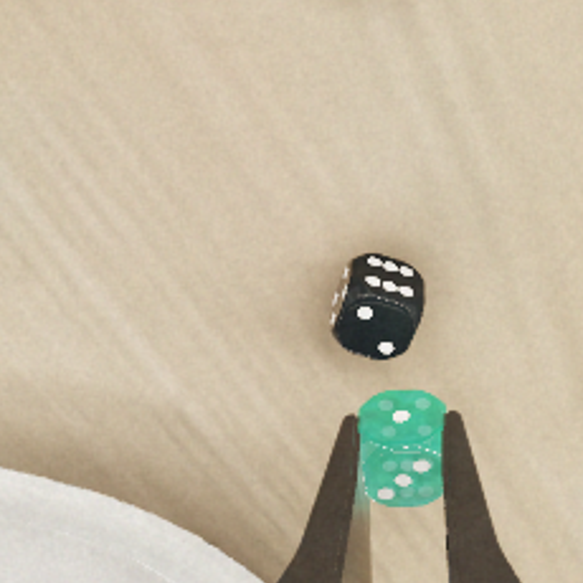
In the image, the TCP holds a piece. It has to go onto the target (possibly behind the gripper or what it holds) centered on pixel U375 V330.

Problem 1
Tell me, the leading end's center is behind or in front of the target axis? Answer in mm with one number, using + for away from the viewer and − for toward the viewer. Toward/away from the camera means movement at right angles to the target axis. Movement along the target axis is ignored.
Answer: +4.4
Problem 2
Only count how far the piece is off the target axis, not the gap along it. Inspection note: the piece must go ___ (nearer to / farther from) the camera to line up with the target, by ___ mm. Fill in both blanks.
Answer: Nearer to, 4.4 mm
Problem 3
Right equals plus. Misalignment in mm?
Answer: 5.4 mm
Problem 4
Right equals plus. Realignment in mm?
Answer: -5.4 mm
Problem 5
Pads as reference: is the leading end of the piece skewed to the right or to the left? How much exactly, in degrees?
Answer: 0.1 degrees right
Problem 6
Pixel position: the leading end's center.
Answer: (405, 417)
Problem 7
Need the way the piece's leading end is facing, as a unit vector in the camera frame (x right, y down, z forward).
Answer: [0.06, -0.60, 0.79]
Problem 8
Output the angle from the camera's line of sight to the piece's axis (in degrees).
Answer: 43.4
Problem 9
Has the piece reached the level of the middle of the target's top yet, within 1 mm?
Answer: no
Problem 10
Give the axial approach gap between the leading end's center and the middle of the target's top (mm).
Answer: 17.2
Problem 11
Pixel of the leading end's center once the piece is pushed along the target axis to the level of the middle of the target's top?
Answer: (406, 351)
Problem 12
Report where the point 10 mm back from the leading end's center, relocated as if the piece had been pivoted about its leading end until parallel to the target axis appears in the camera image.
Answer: (404, 461)
